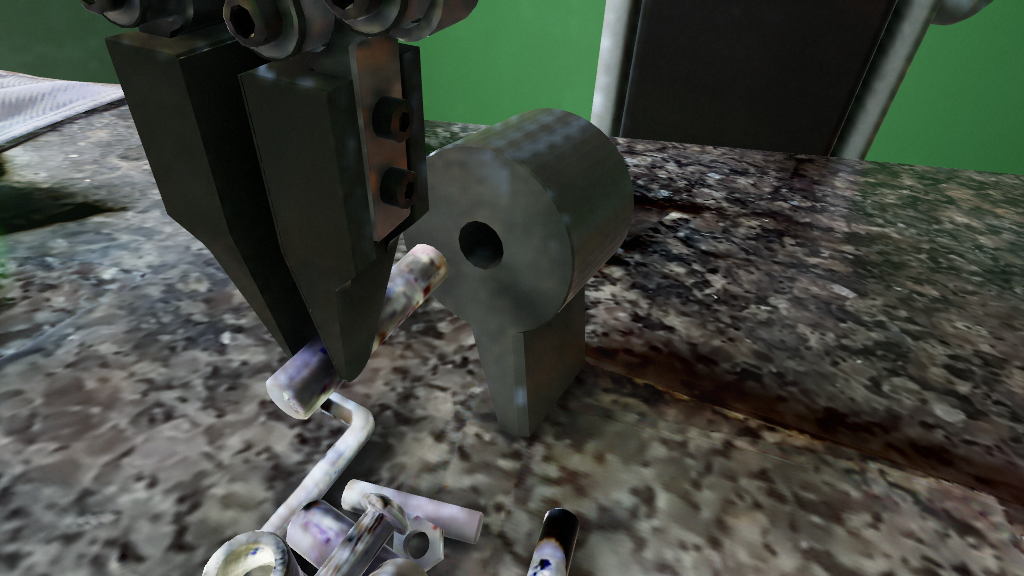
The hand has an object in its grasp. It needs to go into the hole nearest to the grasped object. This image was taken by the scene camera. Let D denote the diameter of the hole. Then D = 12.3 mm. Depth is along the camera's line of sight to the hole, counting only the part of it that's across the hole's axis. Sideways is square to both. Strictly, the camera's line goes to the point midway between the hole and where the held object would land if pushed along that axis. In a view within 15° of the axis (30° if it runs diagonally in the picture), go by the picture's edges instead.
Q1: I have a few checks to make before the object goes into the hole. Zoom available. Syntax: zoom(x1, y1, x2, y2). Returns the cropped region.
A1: zoom(350, 160, 530, 340)
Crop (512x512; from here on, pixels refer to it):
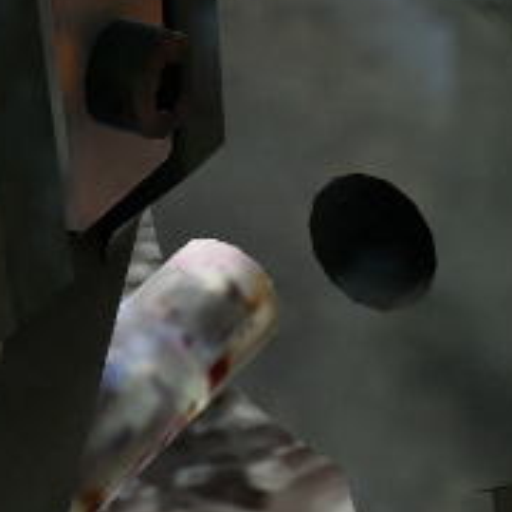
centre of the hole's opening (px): [371, 243]
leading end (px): [234, 286]
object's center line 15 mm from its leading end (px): [115, 400]
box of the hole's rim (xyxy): [308, 172, 436, 312]
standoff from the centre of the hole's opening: 10.5 mm
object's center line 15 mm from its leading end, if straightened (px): [111, 369]
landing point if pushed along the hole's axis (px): [309, 236]
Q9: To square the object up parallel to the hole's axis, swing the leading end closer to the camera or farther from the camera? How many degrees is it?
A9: farther, 8°
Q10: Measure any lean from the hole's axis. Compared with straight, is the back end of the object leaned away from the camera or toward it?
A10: Away from the camera
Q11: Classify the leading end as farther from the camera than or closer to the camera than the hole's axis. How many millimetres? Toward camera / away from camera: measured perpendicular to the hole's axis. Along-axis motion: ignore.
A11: farther, 5.2 mm
